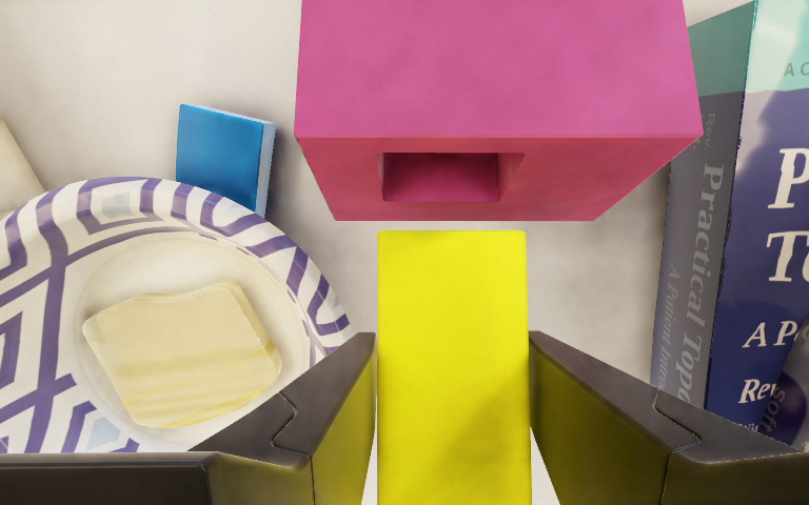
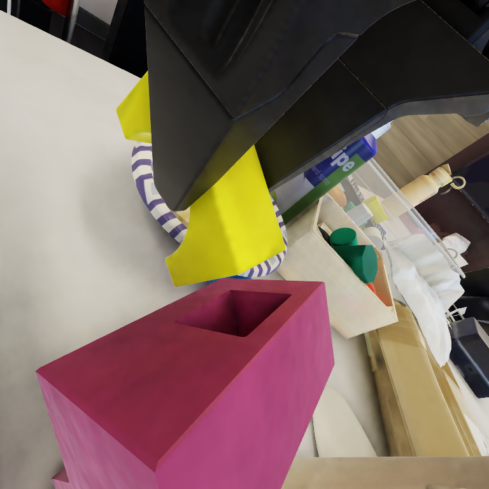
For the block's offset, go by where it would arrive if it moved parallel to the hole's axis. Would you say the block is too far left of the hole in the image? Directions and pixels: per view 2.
No

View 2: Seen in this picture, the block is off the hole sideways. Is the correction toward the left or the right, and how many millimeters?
Toward the left, 1 mm

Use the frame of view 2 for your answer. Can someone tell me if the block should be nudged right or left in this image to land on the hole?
It should be nudged left.

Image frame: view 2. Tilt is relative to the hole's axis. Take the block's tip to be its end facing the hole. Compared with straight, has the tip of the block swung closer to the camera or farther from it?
closer

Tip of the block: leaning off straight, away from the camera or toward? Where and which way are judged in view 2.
Toward

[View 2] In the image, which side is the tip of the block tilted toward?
Right

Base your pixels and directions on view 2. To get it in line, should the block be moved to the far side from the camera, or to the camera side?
To the far side from the camera, 1 mm.

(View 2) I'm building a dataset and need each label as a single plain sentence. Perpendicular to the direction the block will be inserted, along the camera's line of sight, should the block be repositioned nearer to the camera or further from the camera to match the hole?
It should be repositioned further from the camera.

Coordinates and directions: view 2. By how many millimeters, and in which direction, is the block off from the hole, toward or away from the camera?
1 mm toward the camera
